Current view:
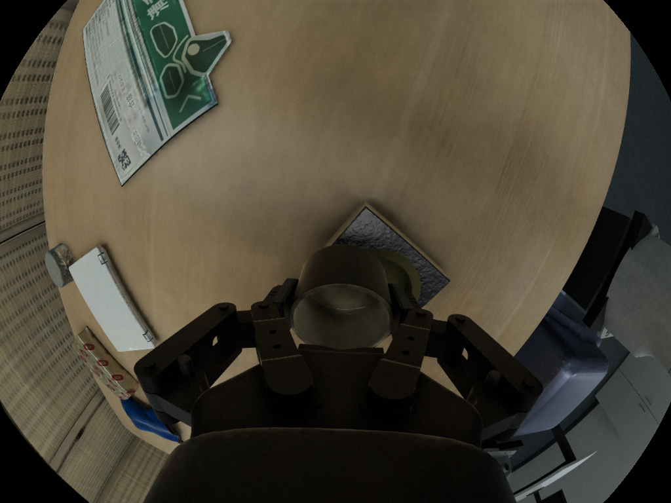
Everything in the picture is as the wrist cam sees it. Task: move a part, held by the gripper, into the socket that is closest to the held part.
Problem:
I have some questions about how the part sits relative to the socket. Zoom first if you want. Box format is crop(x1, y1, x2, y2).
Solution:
crop(230, 120, 480, 370)
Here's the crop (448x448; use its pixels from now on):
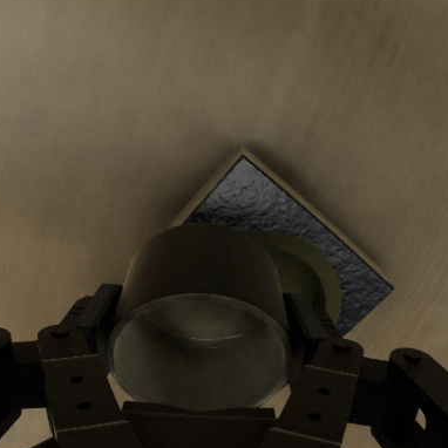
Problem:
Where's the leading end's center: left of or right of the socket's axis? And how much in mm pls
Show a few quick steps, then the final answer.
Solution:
Leading end at (202, 286), socket at (257, 310)
Gap along the axis ≈ 17.1 mm
Pushed straight in, it lands at (203, 265)
Its miss has a component of 51.1 px left
Scale that way ≈ 2.45 px/mm
Offset = 51.1 / 2.45 = 20.9 mm
Answer: left, 20.9 mm
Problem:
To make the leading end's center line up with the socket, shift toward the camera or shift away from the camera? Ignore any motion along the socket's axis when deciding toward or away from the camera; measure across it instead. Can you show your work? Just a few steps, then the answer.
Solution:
Leading end at (202, 286), socket at (257, 310)
Gap along the axis ≈ 17.1 mm
Pushed straight in, it lands at (203, 265)
Its miss has a component of 48.5 px toward the camera
Scale that way ≈ 2.13 px/mm
Offset = 48.5 / 2.13 = 22.8 mm
Answer: away
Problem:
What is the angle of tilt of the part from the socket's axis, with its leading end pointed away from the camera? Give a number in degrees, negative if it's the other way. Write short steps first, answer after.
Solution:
Leading end at (202, 286)
30 mm back along its center line: (200, 345)
If it were straight, that would be at (200, 334)
The difference has a component of 12.3 px away from the camera
At about 2.6 px/mm, that's 12.3 / 2.6 = 4.7 mm
Its back end leans asin(4.7 / 30) = 9° that way, so its leading end points toward the camera
Answer: -9
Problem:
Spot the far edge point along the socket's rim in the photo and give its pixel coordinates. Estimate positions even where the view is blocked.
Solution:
(259, 363)
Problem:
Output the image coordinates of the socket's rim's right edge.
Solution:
(325, 304)
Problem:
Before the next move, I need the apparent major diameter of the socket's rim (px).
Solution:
137 px
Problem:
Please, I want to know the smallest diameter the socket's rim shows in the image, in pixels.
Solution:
115 px
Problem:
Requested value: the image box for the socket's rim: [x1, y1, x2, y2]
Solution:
[188, 247, 325, 364]
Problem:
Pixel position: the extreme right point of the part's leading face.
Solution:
(278, 282)
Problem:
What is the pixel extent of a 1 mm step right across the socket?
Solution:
2.4
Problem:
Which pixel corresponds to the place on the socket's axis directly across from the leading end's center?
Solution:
(261, 333)
